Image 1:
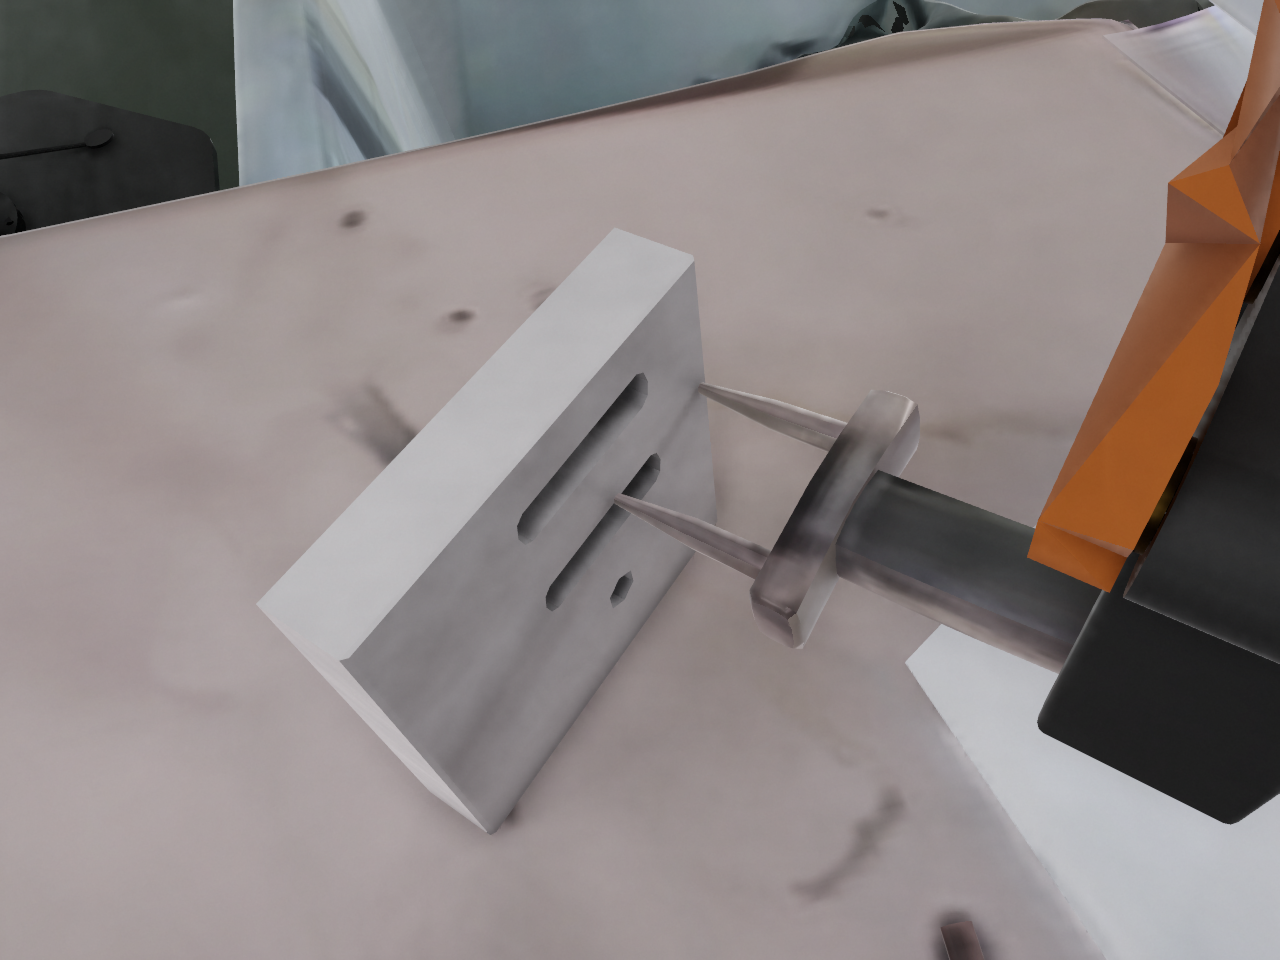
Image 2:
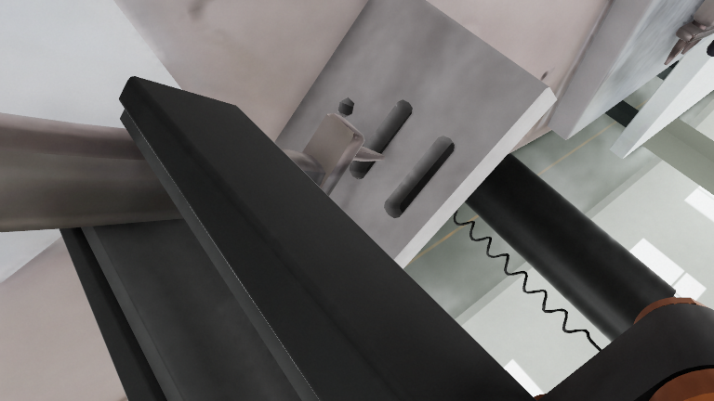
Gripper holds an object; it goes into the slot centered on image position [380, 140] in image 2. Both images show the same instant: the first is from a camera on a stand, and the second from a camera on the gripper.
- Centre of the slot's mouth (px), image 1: (605,529)
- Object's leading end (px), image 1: (659,440)
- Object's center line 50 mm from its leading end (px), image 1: (976,564)
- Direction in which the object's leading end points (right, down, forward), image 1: [-0.81, -0.34, 0.47]
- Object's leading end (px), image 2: (360,186)
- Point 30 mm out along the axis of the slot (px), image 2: (323,122)
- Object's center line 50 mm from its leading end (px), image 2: (255,183)
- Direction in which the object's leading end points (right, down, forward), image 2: [0.49, -0.02, 0.87]
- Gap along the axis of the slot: 0 mm
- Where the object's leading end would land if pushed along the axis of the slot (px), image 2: (361,186)
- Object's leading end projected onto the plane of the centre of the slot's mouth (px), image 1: (657,439)
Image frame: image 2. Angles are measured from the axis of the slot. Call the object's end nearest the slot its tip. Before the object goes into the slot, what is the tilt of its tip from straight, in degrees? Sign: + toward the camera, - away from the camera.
-5°
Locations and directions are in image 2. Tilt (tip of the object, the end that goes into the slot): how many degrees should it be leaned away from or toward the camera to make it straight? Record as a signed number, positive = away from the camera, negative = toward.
-5°
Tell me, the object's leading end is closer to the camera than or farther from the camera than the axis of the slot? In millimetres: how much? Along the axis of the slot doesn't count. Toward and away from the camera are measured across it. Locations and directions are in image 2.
Farther, 3 mm
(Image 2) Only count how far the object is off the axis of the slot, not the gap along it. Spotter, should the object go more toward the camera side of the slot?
Yes
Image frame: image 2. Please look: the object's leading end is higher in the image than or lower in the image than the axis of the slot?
Lower
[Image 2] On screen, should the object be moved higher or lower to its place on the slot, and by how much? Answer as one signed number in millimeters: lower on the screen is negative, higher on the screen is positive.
+16 mm
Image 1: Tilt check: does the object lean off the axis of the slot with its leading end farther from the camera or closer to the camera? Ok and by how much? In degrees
Farther, 5 degrees
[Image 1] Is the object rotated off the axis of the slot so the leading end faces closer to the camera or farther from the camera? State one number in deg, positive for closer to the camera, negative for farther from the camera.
-5
